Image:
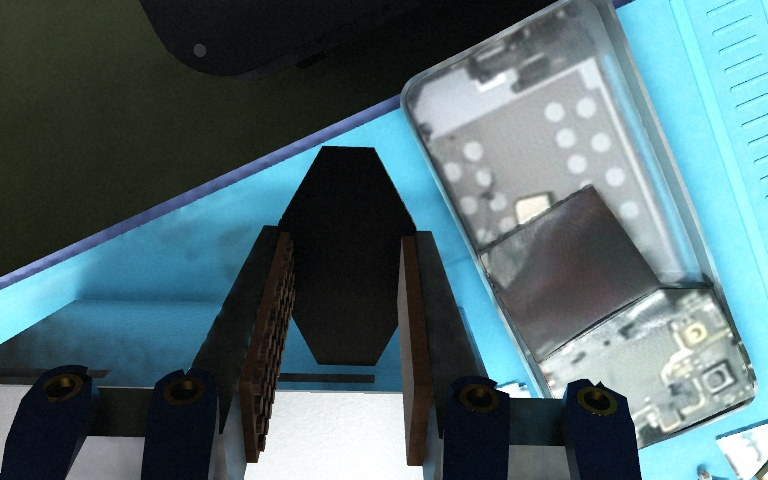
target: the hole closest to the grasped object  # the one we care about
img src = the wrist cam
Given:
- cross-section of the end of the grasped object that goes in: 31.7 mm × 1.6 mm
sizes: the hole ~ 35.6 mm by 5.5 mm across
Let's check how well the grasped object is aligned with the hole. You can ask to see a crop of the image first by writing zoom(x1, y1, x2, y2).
zoom(70, 30, 500, 460)
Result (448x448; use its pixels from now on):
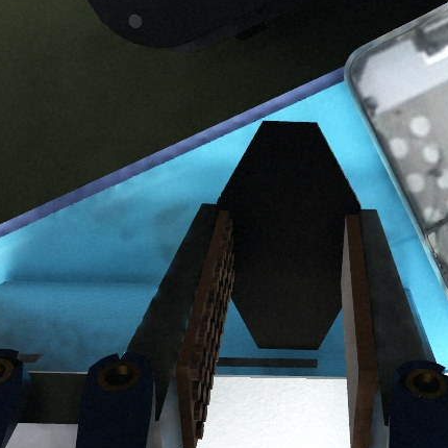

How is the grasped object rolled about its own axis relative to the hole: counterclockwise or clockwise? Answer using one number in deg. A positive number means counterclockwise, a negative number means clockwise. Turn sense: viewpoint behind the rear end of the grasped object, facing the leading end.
1.1

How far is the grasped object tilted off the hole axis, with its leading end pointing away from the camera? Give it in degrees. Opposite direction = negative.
16.4

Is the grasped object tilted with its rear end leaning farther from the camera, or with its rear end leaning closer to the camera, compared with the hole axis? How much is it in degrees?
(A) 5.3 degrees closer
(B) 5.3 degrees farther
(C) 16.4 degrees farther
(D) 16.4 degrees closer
D

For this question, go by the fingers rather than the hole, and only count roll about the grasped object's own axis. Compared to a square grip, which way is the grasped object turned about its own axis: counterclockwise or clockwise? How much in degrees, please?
0.9 degrees clockwise

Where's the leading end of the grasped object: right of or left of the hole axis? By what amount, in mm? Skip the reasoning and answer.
9.8 mm right

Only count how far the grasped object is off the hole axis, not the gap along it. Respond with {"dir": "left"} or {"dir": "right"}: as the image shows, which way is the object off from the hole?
{"dir": "right"}

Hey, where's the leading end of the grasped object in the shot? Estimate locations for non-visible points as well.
(288, 347)

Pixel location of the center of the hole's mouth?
(251, 362)

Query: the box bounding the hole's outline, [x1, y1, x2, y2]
[183, 356, 317, 368]

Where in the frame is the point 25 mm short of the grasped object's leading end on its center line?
(288, 270)

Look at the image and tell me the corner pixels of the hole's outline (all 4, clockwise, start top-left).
(188, 356), (317, 359), (317, 368), (183, 365)

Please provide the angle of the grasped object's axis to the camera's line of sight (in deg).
49.5

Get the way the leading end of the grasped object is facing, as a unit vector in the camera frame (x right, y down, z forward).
[-0.04, 0.88, 0.48]

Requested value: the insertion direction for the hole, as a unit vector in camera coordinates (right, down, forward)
[-0.01, 0.98, 0.21]

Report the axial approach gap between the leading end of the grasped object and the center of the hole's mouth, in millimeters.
4.2

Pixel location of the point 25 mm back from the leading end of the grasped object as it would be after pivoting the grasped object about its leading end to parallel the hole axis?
(288, 258)

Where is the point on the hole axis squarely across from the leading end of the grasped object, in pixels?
(251, 348)

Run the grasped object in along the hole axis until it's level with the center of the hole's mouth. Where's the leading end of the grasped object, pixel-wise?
(288, 361)

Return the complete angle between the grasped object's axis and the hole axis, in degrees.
16.4
